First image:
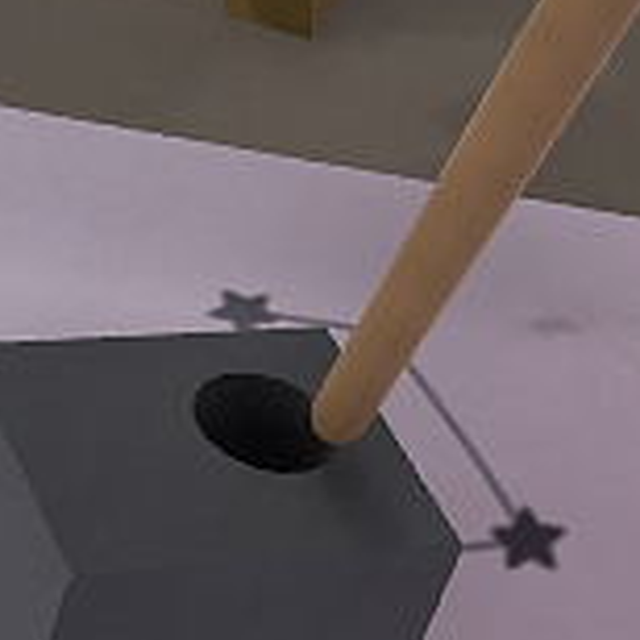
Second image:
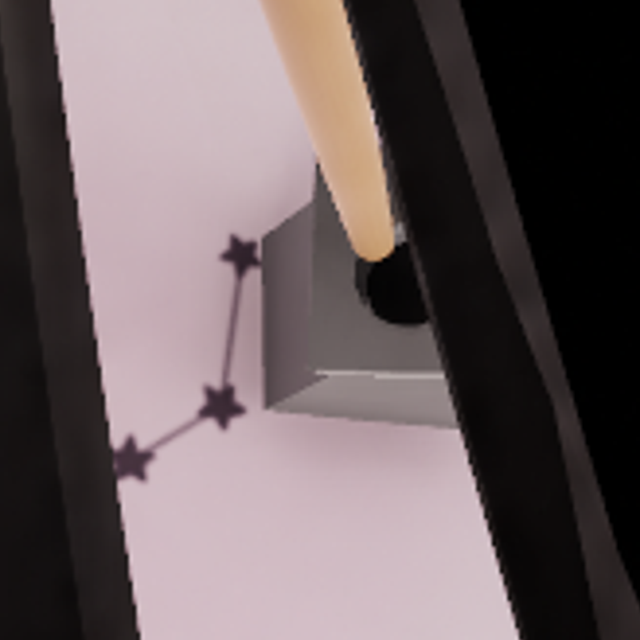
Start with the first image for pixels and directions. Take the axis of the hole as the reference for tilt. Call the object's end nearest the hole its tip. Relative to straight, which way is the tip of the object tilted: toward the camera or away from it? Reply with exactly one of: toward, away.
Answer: away
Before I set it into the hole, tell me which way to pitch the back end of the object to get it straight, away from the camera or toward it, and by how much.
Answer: Away from the camera by 6.7°
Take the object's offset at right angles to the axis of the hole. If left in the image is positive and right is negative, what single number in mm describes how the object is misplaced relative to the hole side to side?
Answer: -4.4 mm
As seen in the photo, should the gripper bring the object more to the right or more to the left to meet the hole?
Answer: It should bring it more to the left.
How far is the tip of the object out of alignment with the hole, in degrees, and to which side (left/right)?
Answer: 7.2 degrees, left
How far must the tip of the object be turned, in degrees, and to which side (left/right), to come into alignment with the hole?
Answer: 7.2 degrees, right
